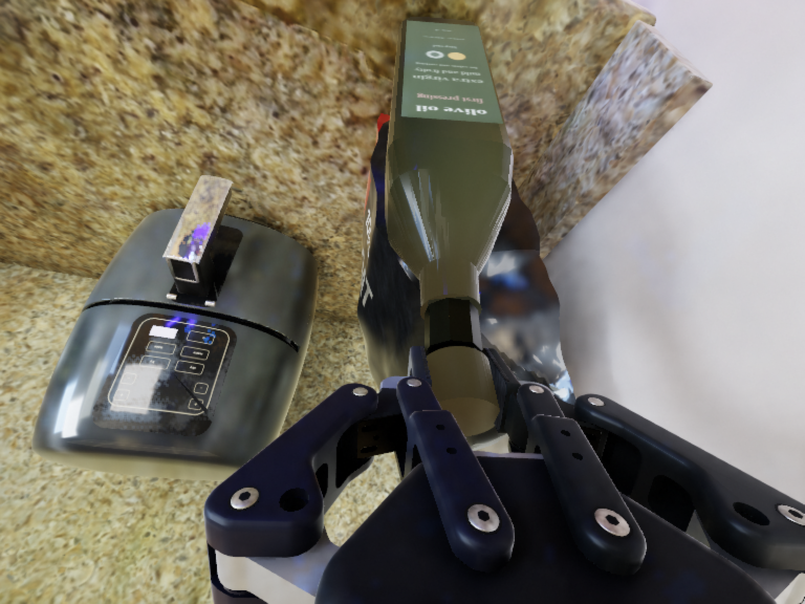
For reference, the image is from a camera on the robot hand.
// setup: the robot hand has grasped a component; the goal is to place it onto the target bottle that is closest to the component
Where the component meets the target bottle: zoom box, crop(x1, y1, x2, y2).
crop(380, 310, 540, 470)
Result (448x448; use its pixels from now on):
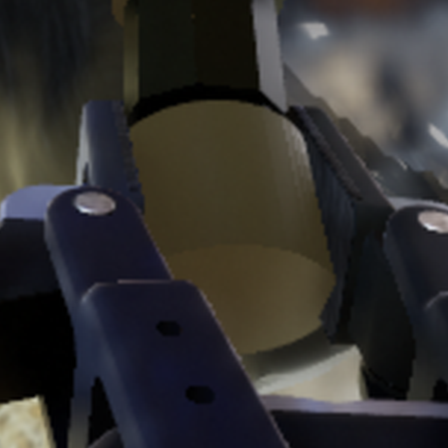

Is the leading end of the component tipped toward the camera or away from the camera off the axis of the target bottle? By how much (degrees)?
away, 13°

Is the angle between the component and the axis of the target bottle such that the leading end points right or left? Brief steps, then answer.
Leading end at [207, 160]
20 mm back along its center line: [221, 270]
If it were straight, that would be at [214, 283]
The difference has a component of 7.7 px right
At about 6.7 px/mm, that's 7.7 / 6.7 = 1.1 mm
Its back end leans asin(1.1 / 20) = 3° that way, so its leading end points left
Answer: left

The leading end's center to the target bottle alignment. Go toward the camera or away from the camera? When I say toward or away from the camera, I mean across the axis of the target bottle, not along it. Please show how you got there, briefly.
Leading end at [207, 160], target bottle at [204, 121]
Gap along the axis ≈ 5.2 mm
Pushed straight on, it lands at [205, 131]
Its miss has a component of 10.4 px away from the camera
Scale that way ≈ 2.6 px/mm
Offset = 10.4 / 2.6 = 4.0 mm
Answer: toward
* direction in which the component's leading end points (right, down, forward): [0.00, -0.68, 0.73]
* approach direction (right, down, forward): [0.03, -0.83, 0.56]
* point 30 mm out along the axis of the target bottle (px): [215, 308]
